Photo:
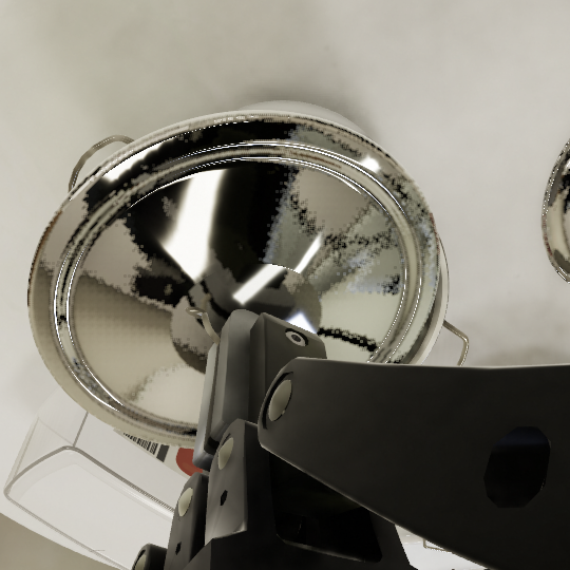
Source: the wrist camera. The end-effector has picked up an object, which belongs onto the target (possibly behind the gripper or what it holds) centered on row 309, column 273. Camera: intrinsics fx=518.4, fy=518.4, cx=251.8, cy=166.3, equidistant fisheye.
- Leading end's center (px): (244, 316)
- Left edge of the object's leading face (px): (29, 316)
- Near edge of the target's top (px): (299, 136)
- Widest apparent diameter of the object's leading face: 415 px
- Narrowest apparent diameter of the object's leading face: 327 px
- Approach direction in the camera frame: [0.09, -0.31, 0.95]
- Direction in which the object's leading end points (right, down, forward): [-0.19, -0.39, 0.90]
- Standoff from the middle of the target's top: 17.2 mm
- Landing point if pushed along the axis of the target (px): (251, 280)
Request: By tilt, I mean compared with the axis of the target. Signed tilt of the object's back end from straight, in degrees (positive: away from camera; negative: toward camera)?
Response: +3°
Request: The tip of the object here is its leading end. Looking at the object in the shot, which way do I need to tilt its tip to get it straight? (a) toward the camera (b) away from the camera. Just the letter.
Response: b
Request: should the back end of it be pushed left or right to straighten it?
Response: left
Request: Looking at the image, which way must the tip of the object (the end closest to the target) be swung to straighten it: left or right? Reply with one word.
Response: right
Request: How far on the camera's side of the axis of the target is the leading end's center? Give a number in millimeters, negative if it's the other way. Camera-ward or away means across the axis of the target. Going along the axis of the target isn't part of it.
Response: +8.3
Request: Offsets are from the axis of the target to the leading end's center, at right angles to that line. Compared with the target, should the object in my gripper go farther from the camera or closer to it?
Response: It should go farther from the camera.
